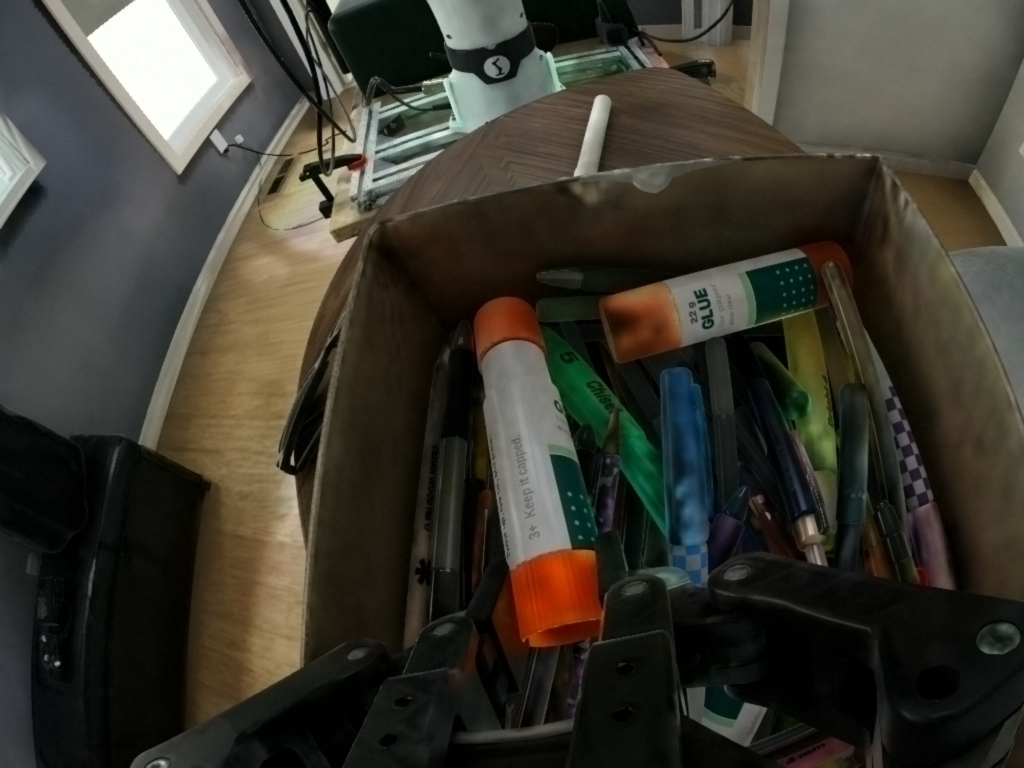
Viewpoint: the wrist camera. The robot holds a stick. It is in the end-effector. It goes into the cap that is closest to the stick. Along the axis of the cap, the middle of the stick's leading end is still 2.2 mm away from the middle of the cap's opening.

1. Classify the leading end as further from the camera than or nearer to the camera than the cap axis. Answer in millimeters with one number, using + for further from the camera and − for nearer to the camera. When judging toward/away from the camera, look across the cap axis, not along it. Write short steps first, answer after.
Leading end at (513, 364), cap at (513, 362)
Gap along the axis ≈ 2.2 mm
Pushed straight in, it lands at (512, 359)
Its miss has a component of 2.9 px nearer to the camera
Scale that way ≈ 1.91 px/mm
Offset = 2.9 / 1.91 = 1.5 mm
So: -1.5

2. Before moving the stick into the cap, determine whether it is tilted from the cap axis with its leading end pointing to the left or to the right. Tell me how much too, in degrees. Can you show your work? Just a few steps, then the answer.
Leading end at (513, 364)
50 mm back along its center line: (537, 478)
If it were straight, that would be at (535, 479)
The difference has a component of 2.6 px to the right
At about 3.31 px/mm, that's 2.6 / 3.31 = 0.8 mm
Its back end leans asin(0.8 / 50) = 1° that way, so its leading end points to the left
So: left, 1 deg
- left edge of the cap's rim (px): (481, 368)
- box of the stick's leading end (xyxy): [481, 340, 544, 385]
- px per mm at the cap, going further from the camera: 1.9
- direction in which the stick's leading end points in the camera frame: [-0.15, -0.72, 0.68]
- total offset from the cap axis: 1.5 mm
